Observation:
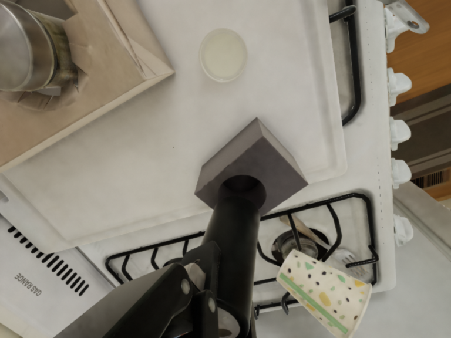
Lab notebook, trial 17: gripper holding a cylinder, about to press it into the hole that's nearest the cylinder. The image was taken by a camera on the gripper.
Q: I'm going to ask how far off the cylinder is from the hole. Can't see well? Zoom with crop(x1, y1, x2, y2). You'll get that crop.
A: crop(110, 128, 320, 338)
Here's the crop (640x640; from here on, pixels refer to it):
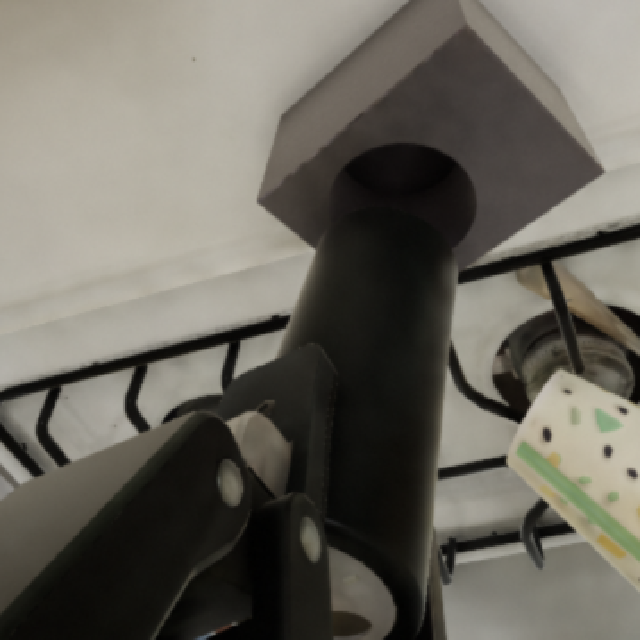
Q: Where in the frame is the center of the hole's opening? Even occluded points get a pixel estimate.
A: (401, 207)
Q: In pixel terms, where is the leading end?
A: (385, 267)
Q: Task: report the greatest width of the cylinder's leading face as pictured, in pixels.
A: 144
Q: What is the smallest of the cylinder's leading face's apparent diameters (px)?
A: 116
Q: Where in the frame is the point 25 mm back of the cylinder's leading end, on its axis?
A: (371, 325)
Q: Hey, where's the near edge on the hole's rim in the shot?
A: (400, 142)
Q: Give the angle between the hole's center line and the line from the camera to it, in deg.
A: 35
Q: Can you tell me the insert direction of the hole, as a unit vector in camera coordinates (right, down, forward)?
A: [0.04, -0.47, 0.88]
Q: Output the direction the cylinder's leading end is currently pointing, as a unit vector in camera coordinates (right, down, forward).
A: [0.19, -0.40, 0.90]
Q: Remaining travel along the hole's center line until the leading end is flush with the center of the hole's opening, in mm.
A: 15.0 mm
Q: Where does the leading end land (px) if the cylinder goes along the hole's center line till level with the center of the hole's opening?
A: (385, 235)
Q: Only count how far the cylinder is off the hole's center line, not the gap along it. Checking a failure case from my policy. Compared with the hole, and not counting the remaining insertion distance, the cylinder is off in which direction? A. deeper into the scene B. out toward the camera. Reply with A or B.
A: A
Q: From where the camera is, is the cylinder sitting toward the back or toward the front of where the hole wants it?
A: back
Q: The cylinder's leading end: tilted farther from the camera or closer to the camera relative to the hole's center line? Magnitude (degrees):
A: 5 deg farther
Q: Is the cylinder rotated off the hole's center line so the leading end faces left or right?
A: Right
